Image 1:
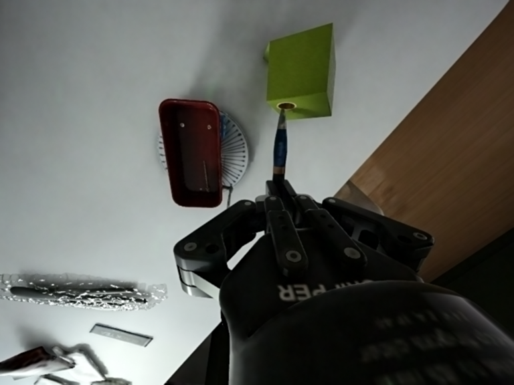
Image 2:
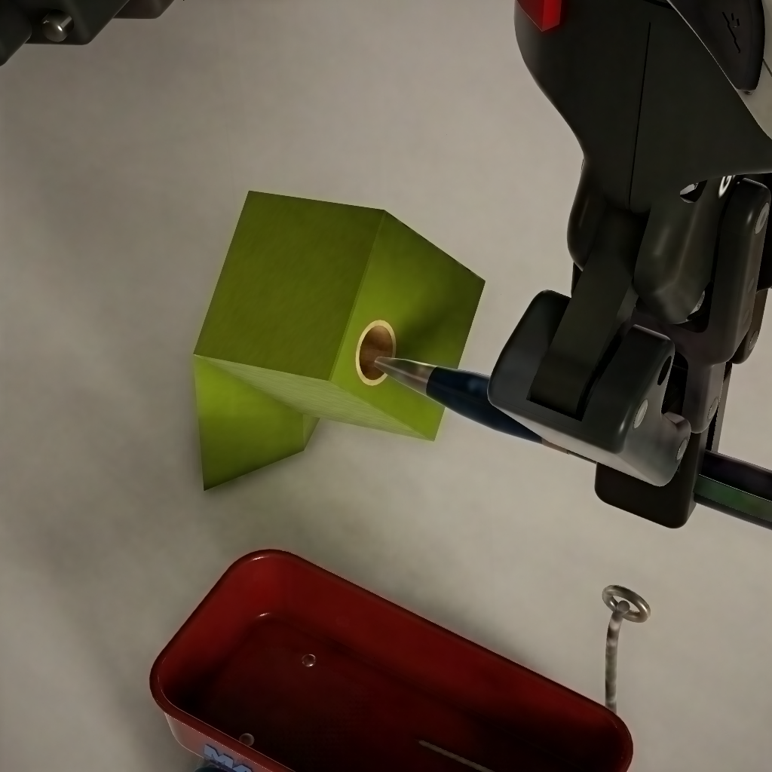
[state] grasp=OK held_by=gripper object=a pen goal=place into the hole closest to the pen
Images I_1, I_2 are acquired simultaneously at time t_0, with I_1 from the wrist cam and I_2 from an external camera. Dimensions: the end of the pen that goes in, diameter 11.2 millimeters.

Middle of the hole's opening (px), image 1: (286, 106)
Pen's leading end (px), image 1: (283, 108)
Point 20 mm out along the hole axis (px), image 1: (284, 132)
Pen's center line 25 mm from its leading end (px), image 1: (280, 141)
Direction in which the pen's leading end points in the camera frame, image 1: [0.02, -0.93, -0.35]
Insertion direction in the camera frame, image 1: [0.05, -0.99, -0.10]
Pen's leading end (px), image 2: (376, 361)
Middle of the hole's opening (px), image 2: (376, 352)
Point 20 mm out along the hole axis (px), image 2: (446, 365)
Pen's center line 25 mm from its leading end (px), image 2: (472, 395)
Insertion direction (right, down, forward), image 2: [-0.80, -0.16, 0.59]
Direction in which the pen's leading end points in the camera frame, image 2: [-0.87, -0.31, 0.38]
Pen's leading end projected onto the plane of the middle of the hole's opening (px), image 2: (370, 360)
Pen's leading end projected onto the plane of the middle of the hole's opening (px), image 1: (283, 106)

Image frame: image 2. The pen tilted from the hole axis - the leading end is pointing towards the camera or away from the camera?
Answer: Towards

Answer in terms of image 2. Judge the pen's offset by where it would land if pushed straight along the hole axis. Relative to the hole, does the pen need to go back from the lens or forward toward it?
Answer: Back from the lens, 1.7 mm.

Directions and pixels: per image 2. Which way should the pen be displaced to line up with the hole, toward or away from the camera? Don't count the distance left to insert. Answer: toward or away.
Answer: away

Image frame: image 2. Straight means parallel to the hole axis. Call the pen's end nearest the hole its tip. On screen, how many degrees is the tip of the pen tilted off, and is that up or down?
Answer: 8°, up

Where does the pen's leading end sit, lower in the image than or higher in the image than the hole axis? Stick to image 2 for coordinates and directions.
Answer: Lower

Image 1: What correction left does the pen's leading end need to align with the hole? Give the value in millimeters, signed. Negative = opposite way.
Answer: -2.5

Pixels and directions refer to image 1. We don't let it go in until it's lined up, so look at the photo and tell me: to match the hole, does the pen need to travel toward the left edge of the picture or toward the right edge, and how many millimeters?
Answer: Toward the right edge, 2.5 mm
